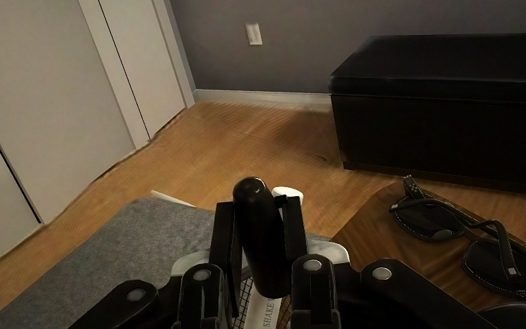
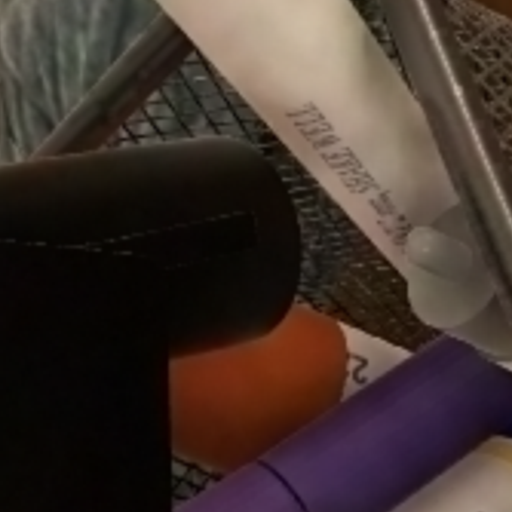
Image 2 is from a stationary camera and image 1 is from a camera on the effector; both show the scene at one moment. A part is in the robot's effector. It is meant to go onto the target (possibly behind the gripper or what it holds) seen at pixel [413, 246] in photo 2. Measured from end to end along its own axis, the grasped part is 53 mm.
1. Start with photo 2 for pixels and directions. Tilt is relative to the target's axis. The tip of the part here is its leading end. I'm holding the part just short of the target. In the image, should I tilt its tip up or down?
Down

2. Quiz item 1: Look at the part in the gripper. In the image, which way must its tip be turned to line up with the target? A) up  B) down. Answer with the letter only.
B

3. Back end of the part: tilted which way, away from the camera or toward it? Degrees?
Toward the camera, 3.6°
